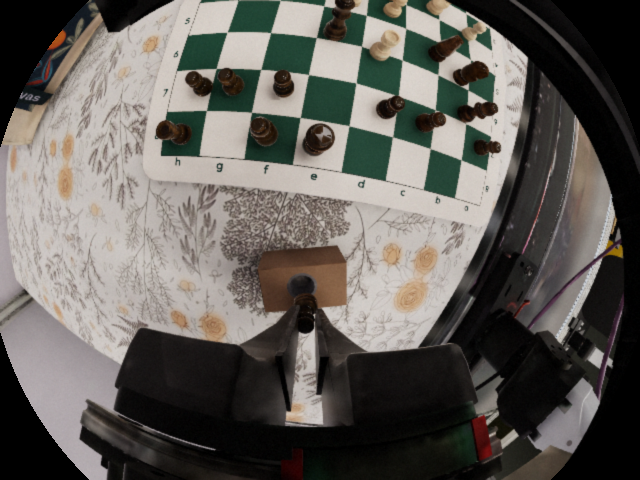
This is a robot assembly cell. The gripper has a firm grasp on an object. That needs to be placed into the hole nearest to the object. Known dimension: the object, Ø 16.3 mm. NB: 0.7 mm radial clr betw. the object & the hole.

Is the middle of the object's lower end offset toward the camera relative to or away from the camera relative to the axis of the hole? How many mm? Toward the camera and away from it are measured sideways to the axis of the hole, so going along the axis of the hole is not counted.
Away, 7.9 mm

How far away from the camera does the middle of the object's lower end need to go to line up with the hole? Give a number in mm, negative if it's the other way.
-7.9

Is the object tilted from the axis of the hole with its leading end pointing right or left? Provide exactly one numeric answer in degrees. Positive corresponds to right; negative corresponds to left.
4
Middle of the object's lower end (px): (305, 302)
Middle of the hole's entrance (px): (302, 286)
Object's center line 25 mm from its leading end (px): (305, 326)
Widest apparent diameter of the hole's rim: 25 px
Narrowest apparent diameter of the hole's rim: 22 px
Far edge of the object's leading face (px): (306, 311)
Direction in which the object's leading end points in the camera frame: [-0.03, -0.35, 0.94]
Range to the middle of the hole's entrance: 16.2 cm
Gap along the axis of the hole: 8.6 mm
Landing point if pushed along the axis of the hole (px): (305, 296)
